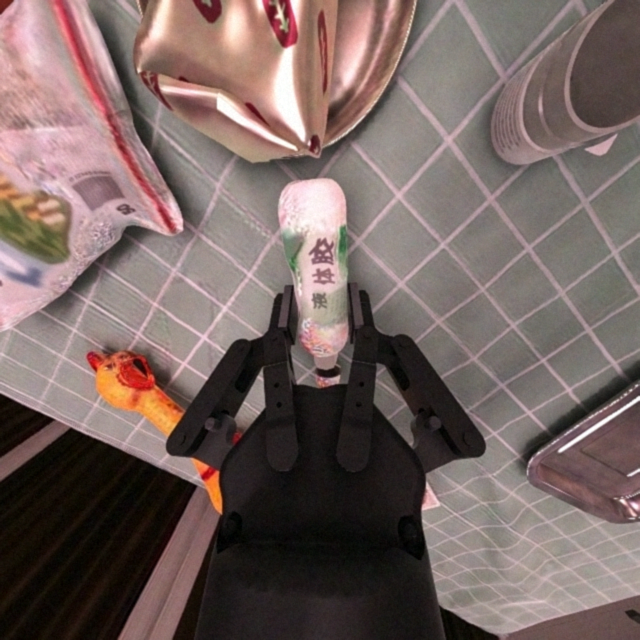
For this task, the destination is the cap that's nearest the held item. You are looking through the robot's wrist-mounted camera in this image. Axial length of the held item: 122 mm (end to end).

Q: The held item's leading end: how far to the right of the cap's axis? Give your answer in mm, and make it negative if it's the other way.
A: -1.4

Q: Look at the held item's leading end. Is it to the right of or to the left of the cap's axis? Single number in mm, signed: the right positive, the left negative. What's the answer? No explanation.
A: -1.4

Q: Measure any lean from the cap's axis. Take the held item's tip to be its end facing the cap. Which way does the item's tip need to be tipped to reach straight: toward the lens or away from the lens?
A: Toward the lens, by 4°.

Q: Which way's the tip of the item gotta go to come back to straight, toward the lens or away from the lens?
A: Toward

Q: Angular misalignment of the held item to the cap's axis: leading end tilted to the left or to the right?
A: Right

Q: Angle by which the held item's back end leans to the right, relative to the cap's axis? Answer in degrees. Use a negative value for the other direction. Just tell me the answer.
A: -4

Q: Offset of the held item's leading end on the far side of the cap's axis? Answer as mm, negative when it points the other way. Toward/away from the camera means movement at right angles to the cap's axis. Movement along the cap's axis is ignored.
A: -8.7

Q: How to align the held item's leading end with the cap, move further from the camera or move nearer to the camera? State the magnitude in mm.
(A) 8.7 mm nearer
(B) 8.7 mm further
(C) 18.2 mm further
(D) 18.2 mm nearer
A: B

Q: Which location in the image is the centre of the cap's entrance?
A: (328,370)

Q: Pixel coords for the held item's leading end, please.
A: (326,362)

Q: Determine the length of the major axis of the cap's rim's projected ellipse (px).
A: 23 px

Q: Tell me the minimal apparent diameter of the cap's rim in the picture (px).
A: 14 px

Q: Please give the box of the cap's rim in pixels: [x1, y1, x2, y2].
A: [316, 363, 339, 377]

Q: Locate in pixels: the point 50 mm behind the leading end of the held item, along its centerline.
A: (320,303)

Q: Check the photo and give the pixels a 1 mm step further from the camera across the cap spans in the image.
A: 0.7

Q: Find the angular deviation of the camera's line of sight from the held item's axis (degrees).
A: 52°

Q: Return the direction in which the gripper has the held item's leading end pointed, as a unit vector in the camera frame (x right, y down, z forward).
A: [0.09, 0.89, 0.45]

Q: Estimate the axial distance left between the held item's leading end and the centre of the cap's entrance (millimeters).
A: 14.0 mm

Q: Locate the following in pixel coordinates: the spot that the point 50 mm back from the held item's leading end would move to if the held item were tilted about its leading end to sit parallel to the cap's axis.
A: (325,301)

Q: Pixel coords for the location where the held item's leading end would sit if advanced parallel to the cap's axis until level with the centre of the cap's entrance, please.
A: (326,376)
